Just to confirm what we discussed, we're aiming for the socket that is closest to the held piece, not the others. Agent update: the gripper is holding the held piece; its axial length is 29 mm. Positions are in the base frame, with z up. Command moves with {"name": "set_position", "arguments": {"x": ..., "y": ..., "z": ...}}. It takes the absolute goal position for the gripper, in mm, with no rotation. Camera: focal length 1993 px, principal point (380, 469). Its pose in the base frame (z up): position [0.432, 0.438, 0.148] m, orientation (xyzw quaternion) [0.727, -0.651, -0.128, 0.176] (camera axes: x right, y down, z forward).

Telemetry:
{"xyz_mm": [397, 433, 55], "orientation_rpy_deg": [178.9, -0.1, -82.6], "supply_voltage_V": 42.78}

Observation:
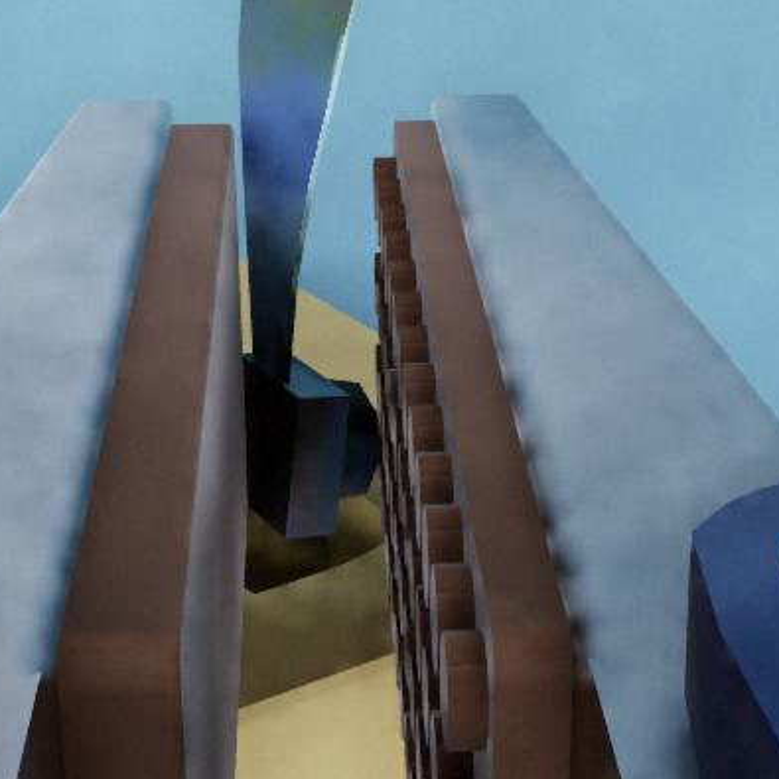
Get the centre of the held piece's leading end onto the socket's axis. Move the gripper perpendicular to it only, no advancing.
{"name": "set_position", "arguments": {"x": 397, "y": 435, "z": 48}}

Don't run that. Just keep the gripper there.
{"name": "set_position", "arguments": {"x": 397, "y": 433, "z": 55}}
